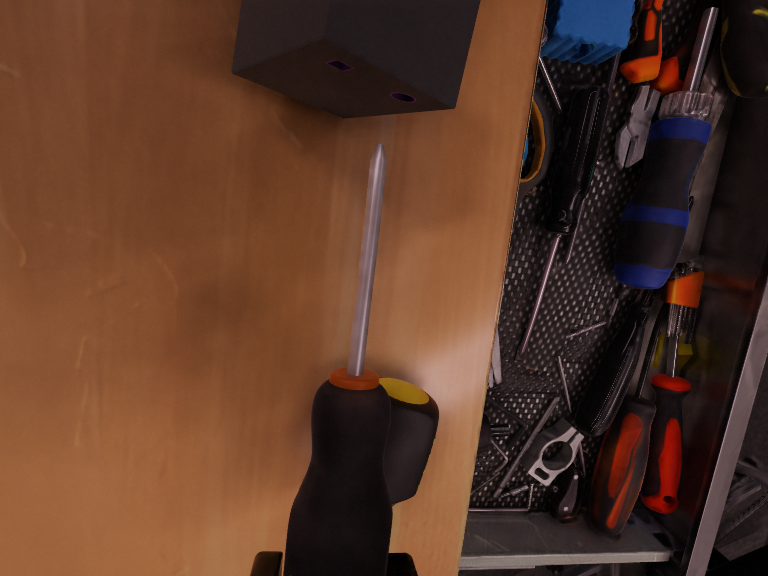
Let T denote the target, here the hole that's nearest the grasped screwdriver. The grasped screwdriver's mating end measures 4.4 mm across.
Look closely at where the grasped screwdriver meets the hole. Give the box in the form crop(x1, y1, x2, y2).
crop(270, 70, 480, 280)
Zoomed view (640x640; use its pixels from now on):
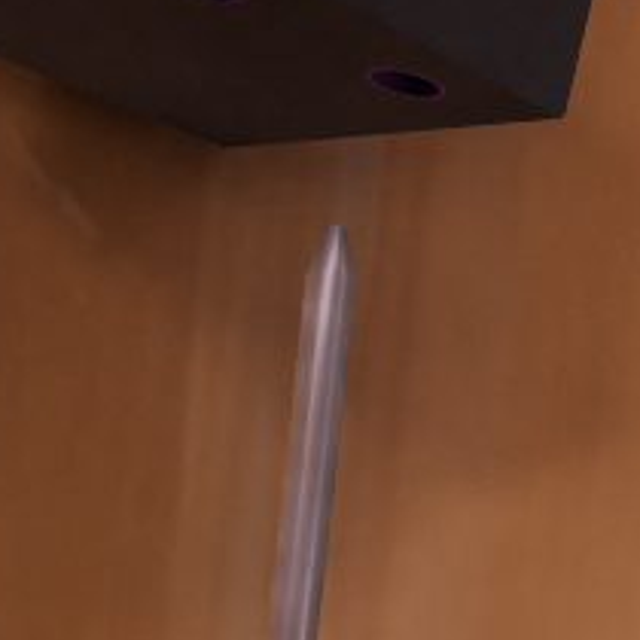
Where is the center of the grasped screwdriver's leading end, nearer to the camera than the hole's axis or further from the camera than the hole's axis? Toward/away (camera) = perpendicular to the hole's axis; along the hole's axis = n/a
nearer
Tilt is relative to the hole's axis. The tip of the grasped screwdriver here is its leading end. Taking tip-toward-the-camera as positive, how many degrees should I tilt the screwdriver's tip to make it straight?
7 degrees
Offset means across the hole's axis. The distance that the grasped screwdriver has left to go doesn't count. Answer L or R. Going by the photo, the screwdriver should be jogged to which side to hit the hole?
R
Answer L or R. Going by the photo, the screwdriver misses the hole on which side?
L
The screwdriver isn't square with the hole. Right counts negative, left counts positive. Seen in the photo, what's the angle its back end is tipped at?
-6°
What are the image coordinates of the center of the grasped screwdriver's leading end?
(336, 227)
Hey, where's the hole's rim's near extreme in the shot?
(408, 73)
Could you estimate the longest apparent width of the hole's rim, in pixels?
70 px
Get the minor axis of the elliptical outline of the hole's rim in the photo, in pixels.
21 px
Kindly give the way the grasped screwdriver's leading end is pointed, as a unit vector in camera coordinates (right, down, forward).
[0.11, -0.99, -0.06]
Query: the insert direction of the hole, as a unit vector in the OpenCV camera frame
[0.21, -0.96, -0.16]
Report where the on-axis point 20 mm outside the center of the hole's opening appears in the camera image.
(357, 311)
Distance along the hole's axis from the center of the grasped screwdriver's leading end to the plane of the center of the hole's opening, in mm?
14.1 mm
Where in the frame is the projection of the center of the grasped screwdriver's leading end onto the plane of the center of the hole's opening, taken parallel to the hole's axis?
(371, 56)
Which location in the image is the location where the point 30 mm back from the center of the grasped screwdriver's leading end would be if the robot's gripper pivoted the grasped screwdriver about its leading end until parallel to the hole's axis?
(265, 566)
